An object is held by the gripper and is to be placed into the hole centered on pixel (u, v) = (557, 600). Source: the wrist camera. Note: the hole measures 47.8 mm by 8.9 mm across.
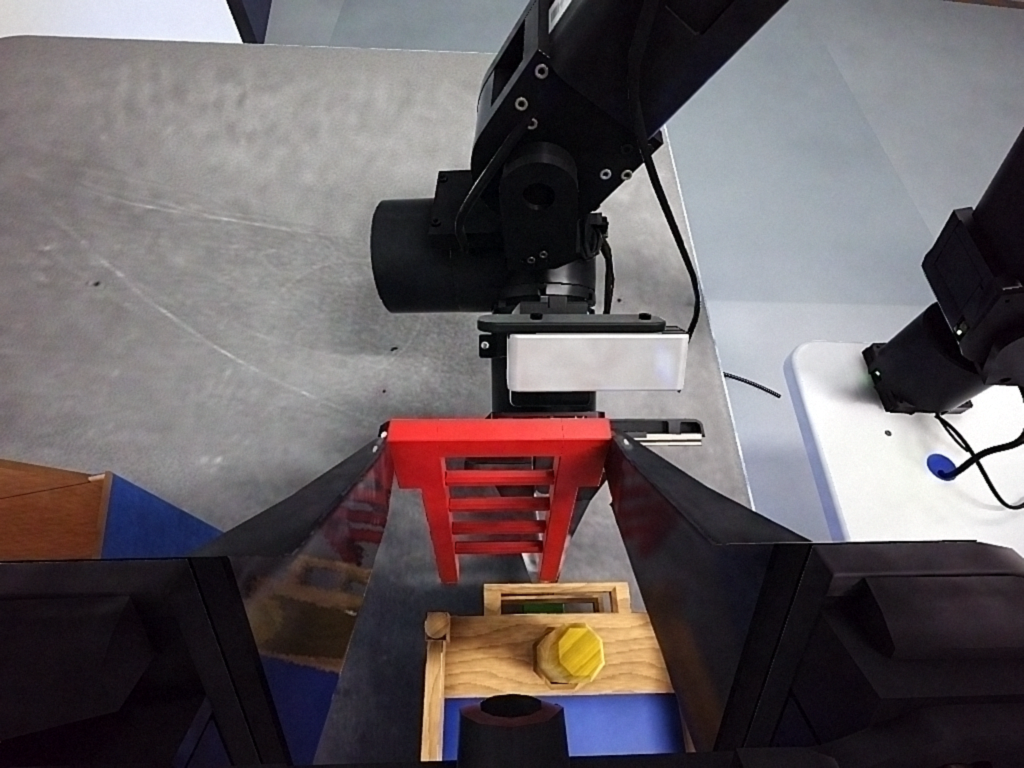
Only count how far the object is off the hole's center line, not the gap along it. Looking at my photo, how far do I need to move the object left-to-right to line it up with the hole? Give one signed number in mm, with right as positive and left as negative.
+24.8 mm
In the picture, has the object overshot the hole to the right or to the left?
It has overshot to the left.
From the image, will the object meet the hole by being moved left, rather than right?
No
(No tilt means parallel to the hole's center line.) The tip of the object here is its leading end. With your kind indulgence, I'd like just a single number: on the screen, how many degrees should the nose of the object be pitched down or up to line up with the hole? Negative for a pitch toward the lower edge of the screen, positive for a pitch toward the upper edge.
+12°
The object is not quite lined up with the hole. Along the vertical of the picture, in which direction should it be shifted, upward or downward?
Downward
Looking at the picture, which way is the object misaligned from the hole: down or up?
Up
